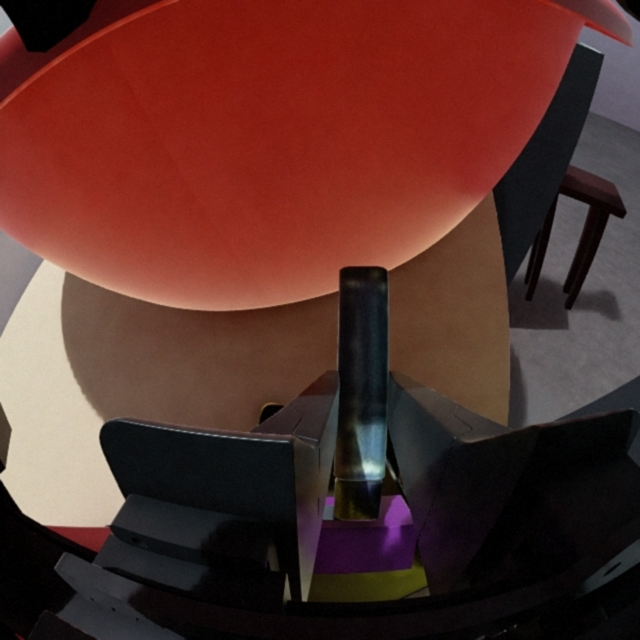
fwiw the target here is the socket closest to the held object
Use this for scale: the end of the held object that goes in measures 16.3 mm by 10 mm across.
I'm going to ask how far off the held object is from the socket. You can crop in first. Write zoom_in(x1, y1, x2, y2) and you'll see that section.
zoom_in(240, 350, 470, 580)
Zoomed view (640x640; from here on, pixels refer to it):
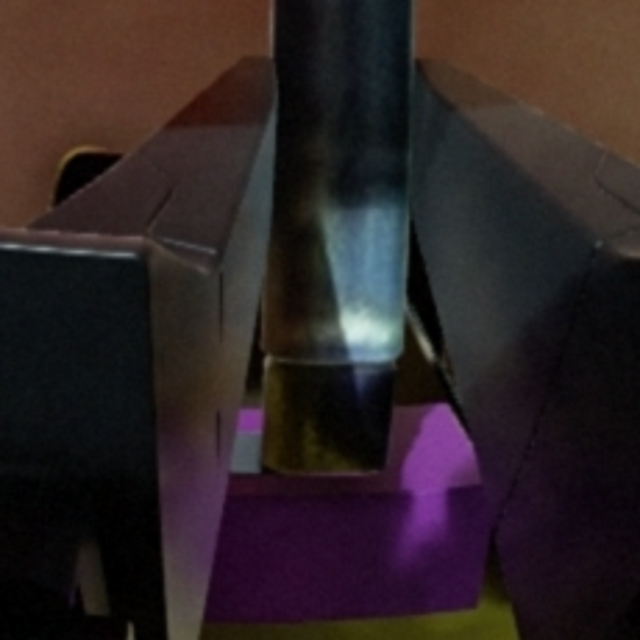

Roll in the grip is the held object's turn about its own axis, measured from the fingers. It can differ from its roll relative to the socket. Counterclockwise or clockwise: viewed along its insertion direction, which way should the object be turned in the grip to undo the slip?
It should be turned counterclockwise in the grip.

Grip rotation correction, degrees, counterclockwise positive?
+5°

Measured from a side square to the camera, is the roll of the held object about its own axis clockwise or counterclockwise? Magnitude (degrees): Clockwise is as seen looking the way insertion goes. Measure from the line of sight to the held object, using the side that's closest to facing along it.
Counterclockwise, 1°

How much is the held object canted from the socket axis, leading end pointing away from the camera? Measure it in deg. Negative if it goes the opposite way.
-3

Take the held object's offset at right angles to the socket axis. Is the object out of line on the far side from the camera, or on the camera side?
On the camera side, 10 mm.

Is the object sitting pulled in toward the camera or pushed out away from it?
Pulled in toward the camera, 10 mm.

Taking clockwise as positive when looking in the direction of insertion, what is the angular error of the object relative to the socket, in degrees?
7°

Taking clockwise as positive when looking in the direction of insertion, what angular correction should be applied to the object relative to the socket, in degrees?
-7°

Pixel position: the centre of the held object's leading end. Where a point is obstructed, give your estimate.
(324, 462)

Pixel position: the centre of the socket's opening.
(272, 452)

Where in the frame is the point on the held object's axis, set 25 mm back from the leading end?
(334, 285)

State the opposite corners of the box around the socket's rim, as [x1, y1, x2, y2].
[208, 433, 339, 472]

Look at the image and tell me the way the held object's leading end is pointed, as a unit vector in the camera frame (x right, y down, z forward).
[-0.03, 0.99, -0.16]

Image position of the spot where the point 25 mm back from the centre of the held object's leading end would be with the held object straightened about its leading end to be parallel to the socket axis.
(334, 288)

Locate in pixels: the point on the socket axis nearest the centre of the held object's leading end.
(274, 428)

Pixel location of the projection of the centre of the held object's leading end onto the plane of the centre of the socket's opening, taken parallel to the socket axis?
(322, 487)
